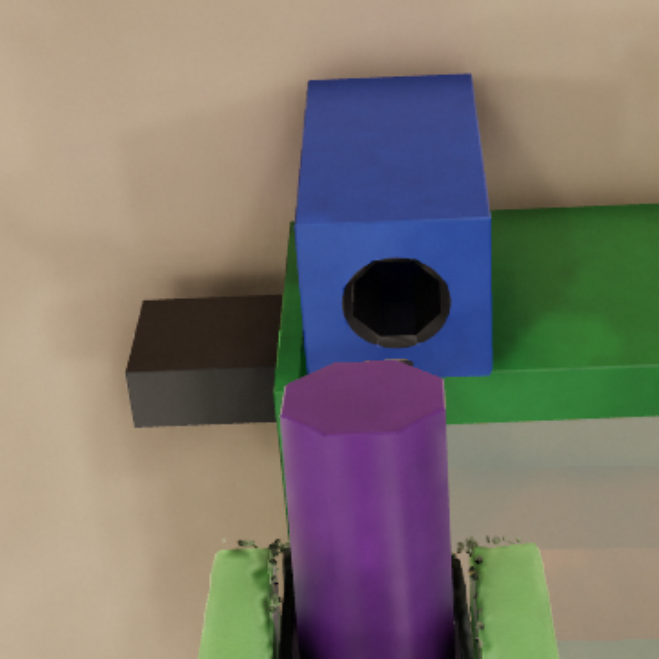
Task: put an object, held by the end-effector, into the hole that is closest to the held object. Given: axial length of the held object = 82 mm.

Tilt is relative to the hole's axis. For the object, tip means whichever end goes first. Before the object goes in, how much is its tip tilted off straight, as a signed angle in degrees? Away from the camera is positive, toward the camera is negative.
+11°
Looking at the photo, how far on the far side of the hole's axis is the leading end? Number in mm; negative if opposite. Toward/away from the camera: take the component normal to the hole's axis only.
10
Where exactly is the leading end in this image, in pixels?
(387, 377)
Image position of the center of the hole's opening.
(396, 303)
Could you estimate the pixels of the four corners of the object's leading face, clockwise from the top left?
(362, 357), (410, 355), (412, 398), (365, 400)
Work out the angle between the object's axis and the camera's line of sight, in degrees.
26
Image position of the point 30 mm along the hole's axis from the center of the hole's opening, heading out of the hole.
(399, 432)
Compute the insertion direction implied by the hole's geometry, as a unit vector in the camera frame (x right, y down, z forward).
[-0.02, -0.51, 0.86]
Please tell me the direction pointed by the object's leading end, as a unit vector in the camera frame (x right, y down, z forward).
[0.00, -0.34, 0.94]
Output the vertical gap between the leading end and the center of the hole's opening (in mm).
4
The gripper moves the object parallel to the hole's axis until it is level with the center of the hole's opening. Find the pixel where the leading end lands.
(387, 359)
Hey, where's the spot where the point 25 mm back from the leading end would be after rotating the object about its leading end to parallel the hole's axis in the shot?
(388, 490)
